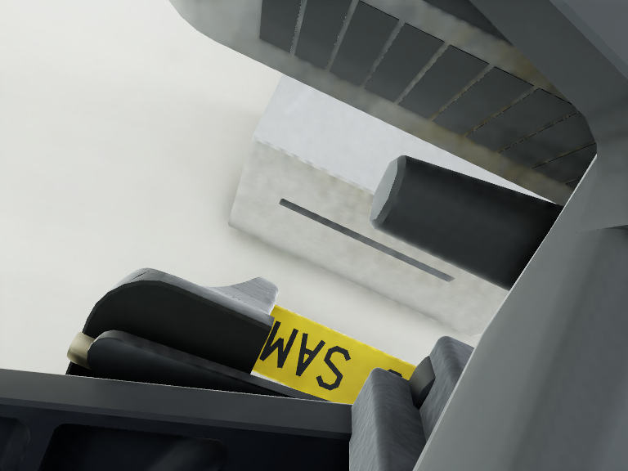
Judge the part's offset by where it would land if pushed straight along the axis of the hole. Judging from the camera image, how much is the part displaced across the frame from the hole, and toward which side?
7.5 mm toward the right

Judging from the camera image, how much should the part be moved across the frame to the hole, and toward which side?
7.5 mm toward the left

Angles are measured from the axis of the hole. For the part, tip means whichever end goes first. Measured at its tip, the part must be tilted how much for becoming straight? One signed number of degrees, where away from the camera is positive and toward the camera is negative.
+16.1°

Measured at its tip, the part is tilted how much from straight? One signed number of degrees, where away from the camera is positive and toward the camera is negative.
-16.1°

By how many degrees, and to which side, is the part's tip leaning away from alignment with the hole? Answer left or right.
2.4 degrees, right
